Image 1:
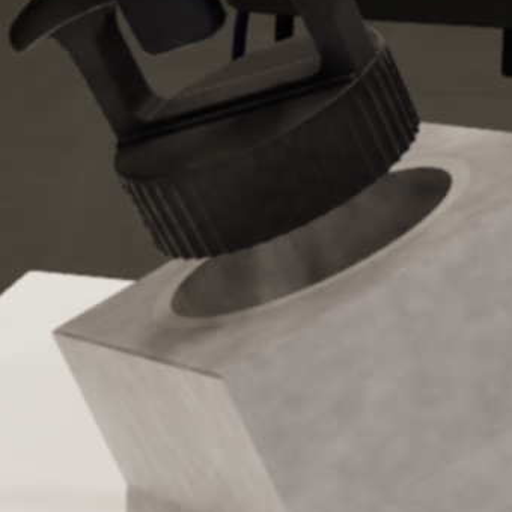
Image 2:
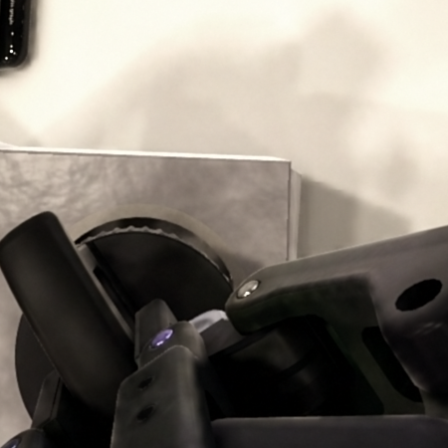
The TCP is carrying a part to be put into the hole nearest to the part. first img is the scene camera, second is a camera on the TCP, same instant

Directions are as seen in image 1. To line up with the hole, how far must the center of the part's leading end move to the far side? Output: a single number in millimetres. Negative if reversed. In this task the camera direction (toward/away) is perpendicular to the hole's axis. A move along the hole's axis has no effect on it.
+0.6
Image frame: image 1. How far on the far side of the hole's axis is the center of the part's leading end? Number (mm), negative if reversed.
-0.6
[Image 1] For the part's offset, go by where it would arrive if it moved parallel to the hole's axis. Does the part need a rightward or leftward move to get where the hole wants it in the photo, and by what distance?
Leftward, 1.1 mm
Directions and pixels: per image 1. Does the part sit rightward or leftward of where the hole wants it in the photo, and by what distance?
Rightward, 1.1 mm
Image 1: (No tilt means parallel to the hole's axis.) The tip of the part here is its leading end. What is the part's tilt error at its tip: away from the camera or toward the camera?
The tip is off by 4° away from the camera.
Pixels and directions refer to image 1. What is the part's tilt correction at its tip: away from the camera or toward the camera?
The tip needs 4° toward the camera.
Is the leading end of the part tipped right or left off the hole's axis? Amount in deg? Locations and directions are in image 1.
1 degree right
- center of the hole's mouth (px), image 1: [310, 241]
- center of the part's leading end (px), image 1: [287, 182]
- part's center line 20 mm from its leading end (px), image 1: [250, 108]
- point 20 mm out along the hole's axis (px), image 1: [274, 165]
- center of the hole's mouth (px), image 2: [139, 320]
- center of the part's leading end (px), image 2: [134, 331]
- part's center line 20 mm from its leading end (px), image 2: [133, 349]
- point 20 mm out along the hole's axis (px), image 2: [135, 339]
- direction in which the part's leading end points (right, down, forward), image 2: [-0.05, 0.13, 0.99]
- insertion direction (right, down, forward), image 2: [0.00, 0.07, 1.00]
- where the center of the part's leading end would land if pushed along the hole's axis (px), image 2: [136, 317]
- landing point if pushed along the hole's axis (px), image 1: [315, 239]
